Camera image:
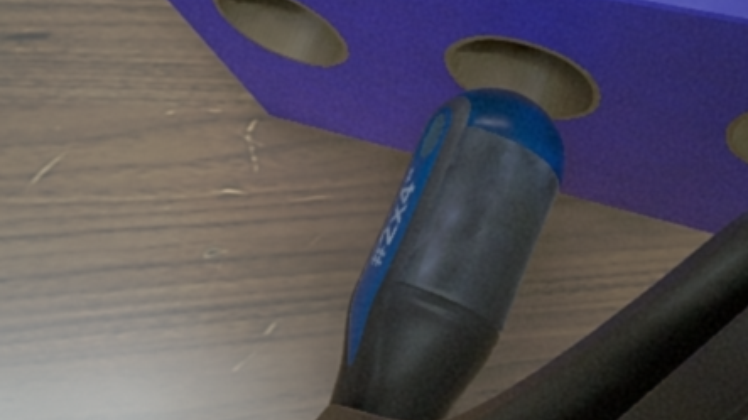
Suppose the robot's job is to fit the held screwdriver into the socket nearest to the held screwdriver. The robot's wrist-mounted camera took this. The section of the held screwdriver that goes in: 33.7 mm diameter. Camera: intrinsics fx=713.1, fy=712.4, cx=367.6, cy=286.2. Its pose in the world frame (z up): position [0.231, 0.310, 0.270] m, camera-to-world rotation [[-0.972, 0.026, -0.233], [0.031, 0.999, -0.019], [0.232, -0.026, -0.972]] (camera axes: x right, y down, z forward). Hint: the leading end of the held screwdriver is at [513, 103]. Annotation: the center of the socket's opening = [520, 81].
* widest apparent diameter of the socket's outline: 149 px
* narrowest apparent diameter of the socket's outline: 66 px
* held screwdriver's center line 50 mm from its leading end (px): [433, 297]
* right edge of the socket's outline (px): [592, 104]
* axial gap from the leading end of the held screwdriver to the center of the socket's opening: 6.6 mm
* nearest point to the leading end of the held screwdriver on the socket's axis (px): [511, 106]
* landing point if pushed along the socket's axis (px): [522, 78]
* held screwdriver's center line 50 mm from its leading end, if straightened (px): [441, 302]
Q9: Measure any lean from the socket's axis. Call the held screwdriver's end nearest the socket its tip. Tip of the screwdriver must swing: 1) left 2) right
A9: 1
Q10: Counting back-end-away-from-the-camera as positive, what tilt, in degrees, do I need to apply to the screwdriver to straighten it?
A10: 3 degrees
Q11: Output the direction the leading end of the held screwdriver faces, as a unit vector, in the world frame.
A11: [-0.44, -0.90, -0.04]
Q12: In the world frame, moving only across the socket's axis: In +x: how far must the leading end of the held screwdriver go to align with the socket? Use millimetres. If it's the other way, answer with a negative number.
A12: -0.3
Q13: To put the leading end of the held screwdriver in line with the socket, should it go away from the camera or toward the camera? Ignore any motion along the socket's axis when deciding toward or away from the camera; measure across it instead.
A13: away
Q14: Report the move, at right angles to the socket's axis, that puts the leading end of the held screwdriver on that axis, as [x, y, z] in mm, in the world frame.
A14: [-0.3, 0.1, -1.9]
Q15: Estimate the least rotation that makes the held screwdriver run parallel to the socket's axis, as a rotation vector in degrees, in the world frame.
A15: [-2, 1, 3]
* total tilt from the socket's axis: 4°
